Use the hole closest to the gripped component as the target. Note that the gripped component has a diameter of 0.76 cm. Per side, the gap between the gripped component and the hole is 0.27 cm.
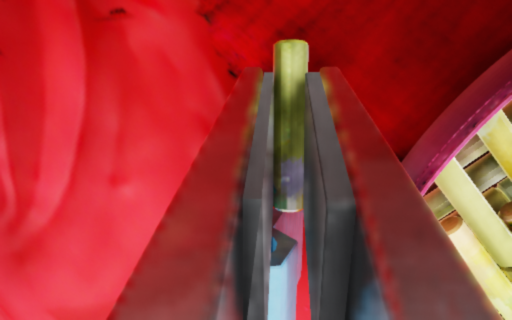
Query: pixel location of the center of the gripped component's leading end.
(289, 208)
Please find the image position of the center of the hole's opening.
(247, 243)
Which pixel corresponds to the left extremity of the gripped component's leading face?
(272, 208)
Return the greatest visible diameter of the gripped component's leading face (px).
33
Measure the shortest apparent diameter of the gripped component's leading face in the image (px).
8
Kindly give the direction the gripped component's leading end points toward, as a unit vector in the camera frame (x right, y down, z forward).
[0.00, 0.99, 0.13]
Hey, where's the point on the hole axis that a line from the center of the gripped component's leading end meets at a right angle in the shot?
(247, 220)
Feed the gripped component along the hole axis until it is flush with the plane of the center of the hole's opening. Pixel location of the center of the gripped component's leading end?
(288, 230)
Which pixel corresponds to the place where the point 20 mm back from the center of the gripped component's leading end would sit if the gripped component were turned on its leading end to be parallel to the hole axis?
(291, 122)
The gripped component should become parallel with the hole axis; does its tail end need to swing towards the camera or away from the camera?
Towards
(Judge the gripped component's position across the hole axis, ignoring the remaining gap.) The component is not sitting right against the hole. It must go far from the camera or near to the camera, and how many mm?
Near to the camera, by 7 mm.
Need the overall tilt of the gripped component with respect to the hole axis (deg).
9.3
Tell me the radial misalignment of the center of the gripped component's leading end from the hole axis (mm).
11
